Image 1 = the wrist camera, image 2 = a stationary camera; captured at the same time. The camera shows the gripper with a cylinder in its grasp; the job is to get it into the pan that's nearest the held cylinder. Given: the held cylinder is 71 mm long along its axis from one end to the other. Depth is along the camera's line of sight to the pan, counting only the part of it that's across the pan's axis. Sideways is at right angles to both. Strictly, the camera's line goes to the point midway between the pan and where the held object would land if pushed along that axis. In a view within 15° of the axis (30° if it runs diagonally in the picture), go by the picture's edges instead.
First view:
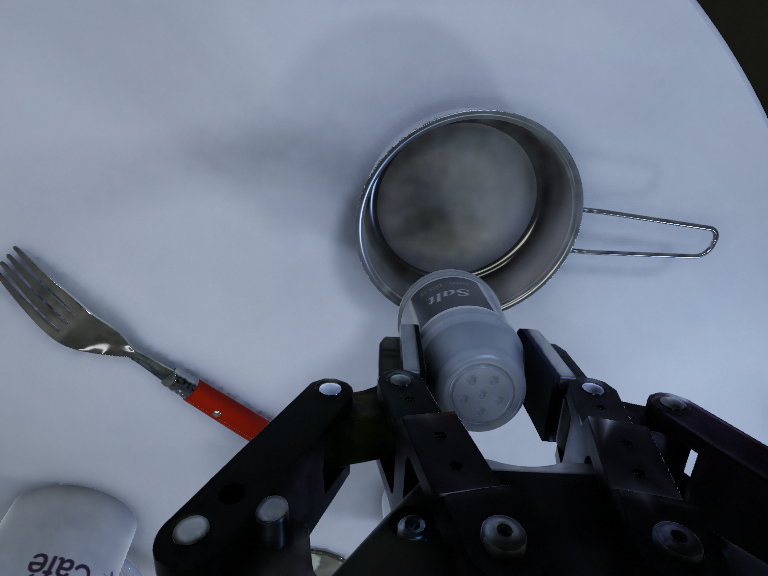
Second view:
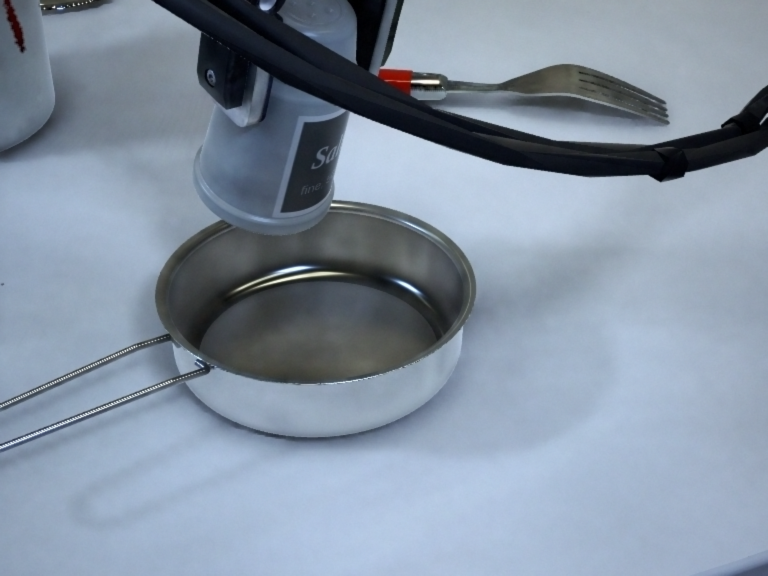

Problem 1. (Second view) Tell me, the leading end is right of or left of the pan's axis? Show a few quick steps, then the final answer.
Leading end at (262, 186), pan at (316, 282)
Gap along the axis ≈ 15.1 mm
Pushed straight in, it lands at (264, 225)
Its miss has a component of 48.7 px left
Scale that way ≈ 3.14 px/mm
Offset = 48.7 / 3.14 = 15.5 mm
So: Left
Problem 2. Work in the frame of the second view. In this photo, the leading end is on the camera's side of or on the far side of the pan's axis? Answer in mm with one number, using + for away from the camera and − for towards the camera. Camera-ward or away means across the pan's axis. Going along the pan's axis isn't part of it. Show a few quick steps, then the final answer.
The second view: leading end at (262, 186), pan at (316, 282)
The first view: leading end at (448, 319), pan at (469, 229)
Let g be the gap along the axis, d the offset away from the second view's camera, and s the offset to the right in the second view
s ≈ -15.5 mm
In the second view it looks 31.7 mm out along the axis: 0.82 g + 0.57 d + 0.01 s = 31.7
In the first view it looks -25.9 mm across the axis (right is positive): -0.93 d - 0.37 s = -25.9
Solving: g = 15.2 mm, d = 34.0 mm
So: 34.0
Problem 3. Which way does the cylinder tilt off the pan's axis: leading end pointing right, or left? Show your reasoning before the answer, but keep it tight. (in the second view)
Leading end at (262, 186)
50 mm back along its center line: (295, 63)
If it were straight, that would be at (253, 42)
The difference has a component of 41.1 px right
At about 3.37 px/mm, that's 41.1 / 3.37 = 12.2 mm
Its back end leans asin(12.2 / 50) = 14° that way, so its leading end points left
So: Left
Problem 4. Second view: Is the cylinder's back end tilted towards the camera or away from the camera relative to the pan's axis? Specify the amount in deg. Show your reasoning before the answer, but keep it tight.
If it were straight, the cylinder would be seen about 60° from end-on
It's seen about 48° from end-on
Its back end leans 60 - 48 = 12° towards the camera, so its leading end points away from the camera
So: Towards, 12 deg
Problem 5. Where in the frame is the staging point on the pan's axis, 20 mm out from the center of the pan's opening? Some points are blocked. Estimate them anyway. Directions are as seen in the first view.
(480, 251)
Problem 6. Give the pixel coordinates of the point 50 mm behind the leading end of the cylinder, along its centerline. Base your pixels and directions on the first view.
(468, 365)
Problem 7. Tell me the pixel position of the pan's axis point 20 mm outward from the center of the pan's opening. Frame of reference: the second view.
(314, 227)
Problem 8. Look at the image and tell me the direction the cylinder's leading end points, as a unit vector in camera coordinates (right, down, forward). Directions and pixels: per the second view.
[-0.26, 0.67, 0.70]
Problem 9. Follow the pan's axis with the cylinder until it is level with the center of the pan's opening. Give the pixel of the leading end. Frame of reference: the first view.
(442, 299)
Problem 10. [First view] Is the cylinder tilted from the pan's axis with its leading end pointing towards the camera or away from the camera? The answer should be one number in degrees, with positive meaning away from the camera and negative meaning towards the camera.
18
